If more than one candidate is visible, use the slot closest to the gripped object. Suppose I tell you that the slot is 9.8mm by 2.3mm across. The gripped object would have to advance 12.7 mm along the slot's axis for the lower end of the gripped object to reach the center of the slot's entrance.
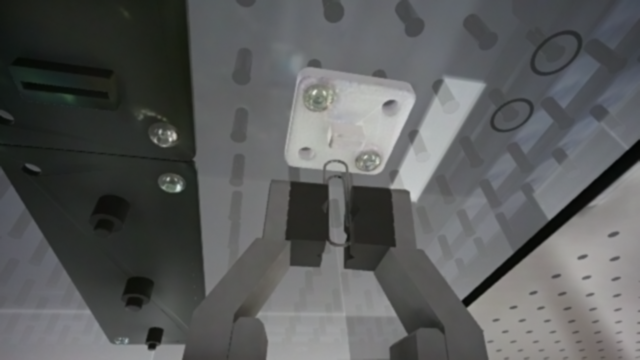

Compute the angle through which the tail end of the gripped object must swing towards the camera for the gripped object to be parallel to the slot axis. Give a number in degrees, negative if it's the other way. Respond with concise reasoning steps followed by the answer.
Leading end at [335, 160]
30 mm back along its center line: [337, 232]
If it were straight, that would be at [347, 241]
The difference has a component of 9.0 px nearer to the camera
At about 2.26 px/mm, that's 9.0 / 2.26 = 4.0 mm
Its tail end leans asin(4.0 / 30) = 8° that way, so its leading end points further from the camera
Final answer: -8
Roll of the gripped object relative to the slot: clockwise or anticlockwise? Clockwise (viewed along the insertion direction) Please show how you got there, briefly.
Across its leading end, its midline runs from [326, 160] to [344, 160]
Matched to the slot, that would run from [326, 158] to [344, 161]
So it's rolled about 12° anticlockwise
Final answer: Anticlockwise
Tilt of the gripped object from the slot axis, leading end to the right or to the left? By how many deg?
4 degrees right
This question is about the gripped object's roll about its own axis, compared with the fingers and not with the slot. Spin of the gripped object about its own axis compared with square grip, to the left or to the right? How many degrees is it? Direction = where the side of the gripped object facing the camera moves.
6 degrees left
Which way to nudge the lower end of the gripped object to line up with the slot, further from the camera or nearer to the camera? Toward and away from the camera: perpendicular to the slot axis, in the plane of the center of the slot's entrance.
Further
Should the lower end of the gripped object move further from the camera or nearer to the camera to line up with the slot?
Further
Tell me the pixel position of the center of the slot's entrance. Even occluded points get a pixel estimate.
[347, 142]
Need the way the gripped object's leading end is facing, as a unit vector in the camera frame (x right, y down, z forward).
[0.02, -0.64, 0.77]
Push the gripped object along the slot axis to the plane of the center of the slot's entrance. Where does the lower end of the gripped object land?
[331, 134]
